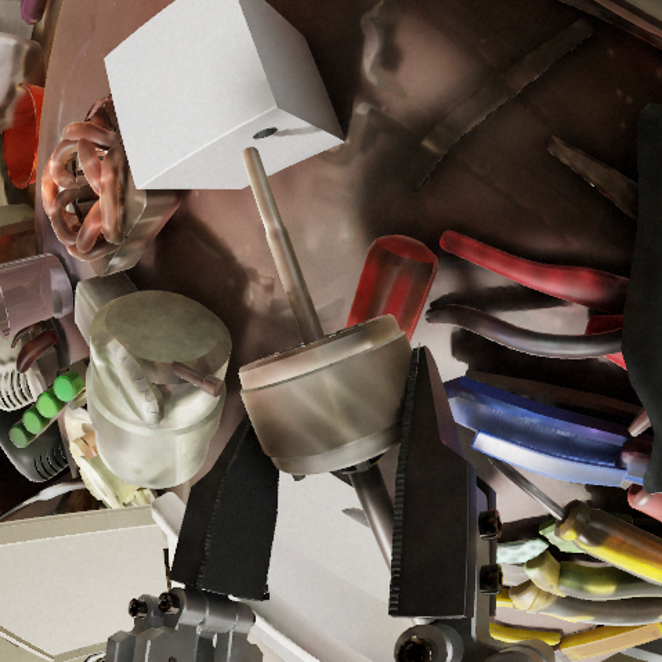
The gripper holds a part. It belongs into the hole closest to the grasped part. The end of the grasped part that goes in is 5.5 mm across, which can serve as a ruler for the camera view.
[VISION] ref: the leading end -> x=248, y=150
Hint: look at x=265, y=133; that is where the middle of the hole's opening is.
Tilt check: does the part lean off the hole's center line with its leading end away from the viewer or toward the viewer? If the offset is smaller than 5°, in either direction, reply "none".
away

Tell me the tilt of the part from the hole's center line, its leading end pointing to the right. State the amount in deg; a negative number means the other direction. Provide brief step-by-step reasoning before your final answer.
Leading end at x=248, y=150
50 mm back along its center line: x=309, y=325
If it were straight, that would be at x=311, y=322
The difference has a component of 1.8 px to the left
At about 3.84 px/mm, that's 1.8 / 3.84 = 0.5 mm
Its tail end leans asin(0.5 / 50) = 1° that way, so its leading end points to the right
=> +1
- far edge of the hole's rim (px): x=266, y=137
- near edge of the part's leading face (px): x=247, y=146
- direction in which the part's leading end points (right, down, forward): [-0.34, -0.94, 0.02]
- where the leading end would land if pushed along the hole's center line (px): x=244, y=136
